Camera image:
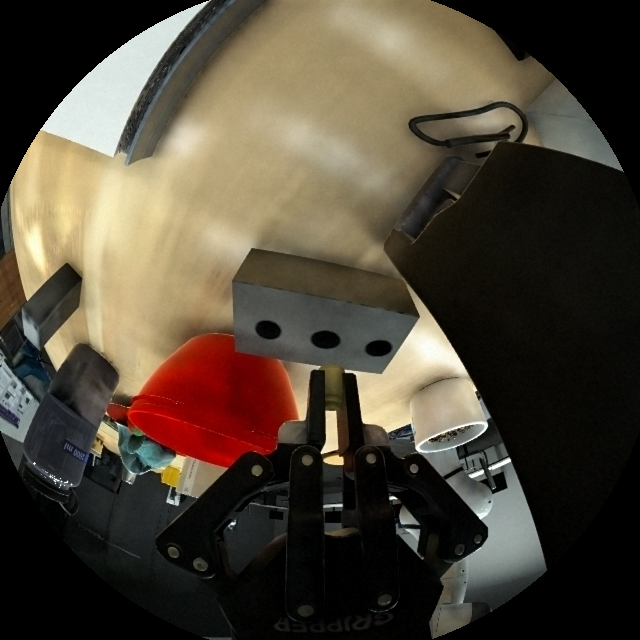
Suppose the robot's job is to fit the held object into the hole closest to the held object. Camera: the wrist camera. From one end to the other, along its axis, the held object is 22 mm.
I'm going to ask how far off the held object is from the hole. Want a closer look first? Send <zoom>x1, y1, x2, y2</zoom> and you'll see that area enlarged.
<zoom>290, 310, 430, 450</zoom>
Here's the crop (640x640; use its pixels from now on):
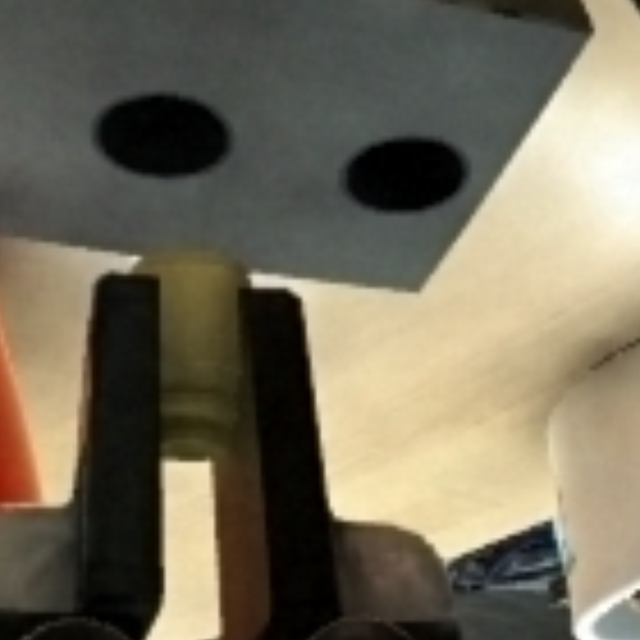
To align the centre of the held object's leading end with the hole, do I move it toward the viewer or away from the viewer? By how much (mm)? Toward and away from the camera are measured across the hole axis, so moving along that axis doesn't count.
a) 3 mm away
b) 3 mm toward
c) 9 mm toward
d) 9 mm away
c
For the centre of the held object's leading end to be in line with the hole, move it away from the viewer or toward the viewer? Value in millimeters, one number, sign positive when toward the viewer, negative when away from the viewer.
9
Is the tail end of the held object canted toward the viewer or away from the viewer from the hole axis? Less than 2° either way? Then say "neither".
away
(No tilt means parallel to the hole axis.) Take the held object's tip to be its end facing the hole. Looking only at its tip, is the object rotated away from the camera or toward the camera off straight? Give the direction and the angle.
Toward the camera, 8°
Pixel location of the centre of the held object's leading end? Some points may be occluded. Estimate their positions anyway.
[189, 269]
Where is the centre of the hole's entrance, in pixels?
[162, 138]
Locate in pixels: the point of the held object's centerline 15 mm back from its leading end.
[188, 392]
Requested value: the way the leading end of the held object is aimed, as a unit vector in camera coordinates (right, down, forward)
[0.03, -0.77, 0.64]
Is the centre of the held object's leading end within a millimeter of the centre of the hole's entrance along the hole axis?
no
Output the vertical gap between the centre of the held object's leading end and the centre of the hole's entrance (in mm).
13
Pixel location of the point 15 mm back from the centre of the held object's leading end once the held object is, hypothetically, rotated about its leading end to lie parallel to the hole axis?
[191, 383]
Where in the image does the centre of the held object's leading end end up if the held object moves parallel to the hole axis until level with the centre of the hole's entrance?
[188, 185]
